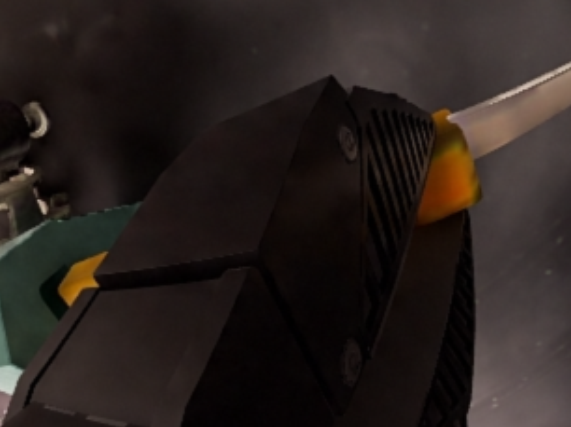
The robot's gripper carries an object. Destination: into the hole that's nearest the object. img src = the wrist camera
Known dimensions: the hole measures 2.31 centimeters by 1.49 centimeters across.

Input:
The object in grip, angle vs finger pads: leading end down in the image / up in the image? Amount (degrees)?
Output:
0°
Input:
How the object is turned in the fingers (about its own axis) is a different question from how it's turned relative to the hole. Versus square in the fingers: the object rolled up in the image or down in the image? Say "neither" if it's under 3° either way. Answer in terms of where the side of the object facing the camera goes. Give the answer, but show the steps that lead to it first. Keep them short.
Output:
Across its leading end, its midline runs from [62, 278] to [99, 325]
Square in the fingers, that would run from [64, 275] to [97, 327]
So it's rolled about 7° down in the image
Answer: Down
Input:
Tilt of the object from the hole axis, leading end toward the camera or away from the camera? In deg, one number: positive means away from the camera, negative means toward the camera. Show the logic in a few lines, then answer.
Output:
If it were straight, the object would be seen about 39° from end-on
It's seen about 52° from end-on
Its back end leans 52 - 39 = 13° away from the camera, so its leading end points toward the camera
Answer: -13
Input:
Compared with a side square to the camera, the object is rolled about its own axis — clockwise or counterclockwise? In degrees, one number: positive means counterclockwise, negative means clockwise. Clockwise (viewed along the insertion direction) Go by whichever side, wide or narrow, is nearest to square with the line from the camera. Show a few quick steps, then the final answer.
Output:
Across its leading end, its midline runs from [62, 278] to [99, 325]
Square to the camera, that would run from [72, 270] to [90, 333]
So it's rolled about 33° counterclockwise
Answer: 33
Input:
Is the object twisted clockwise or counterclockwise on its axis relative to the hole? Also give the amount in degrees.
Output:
Counterclockwise, 8°
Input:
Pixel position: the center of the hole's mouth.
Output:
[72, 305]
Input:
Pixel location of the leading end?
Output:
[81, 302]
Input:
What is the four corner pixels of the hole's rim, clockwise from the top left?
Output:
[35, 289], [64, 263], [107, 320], [80, 349]
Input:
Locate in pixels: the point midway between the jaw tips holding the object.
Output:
[399, 186]
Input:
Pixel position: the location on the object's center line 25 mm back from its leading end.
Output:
[150, 282]
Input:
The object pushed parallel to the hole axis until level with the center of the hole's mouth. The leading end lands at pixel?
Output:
[76, 303]
